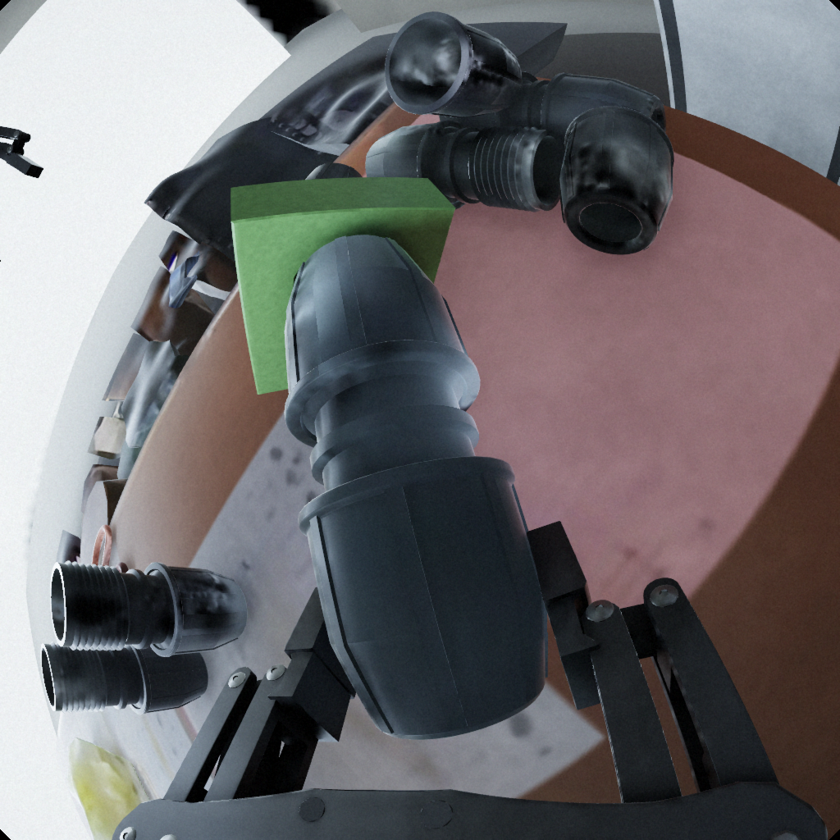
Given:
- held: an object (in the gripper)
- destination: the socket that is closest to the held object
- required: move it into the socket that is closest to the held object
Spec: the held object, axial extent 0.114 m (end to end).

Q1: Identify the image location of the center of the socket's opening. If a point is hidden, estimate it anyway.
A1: [354, 289]
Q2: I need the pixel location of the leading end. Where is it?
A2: [355, 278]
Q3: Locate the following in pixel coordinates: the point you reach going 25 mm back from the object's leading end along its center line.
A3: [369, 342]
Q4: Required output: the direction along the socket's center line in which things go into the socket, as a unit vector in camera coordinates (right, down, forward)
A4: [-0.35, -0.81, 0.47]
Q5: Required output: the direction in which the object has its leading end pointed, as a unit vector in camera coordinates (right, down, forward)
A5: [-0.24, -0.87, 0.42]
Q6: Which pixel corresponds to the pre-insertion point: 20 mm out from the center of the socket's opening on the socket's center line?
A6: [372, 330]
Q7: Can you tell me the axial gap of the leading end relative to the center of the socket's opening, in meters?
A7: 0.0062
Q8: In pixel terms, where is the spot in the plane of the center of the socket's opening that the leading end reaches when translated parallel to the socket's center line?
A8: [350, 266]
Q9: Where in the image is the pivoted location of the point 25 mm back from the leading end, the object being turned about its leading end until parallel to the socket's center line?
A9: [379, 335]
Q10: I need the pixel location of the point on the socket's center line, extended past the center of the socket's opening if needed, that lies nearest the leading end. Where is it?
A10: [359, 301]
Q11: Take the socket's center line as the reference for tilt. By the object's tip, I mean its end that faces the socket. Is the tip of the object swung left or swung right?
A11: It's swung right.
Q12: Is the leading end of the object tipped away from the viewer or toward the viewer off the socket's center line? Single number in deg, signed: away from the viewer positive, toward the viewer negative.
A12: -3
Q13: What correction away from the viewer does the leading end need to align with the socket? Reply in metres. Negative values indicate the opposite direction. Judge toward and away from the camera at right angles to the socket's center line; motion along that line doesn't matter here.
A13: 0.0097
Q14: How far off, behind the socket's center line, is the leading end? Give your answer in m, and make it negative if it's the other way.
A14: -0.0097
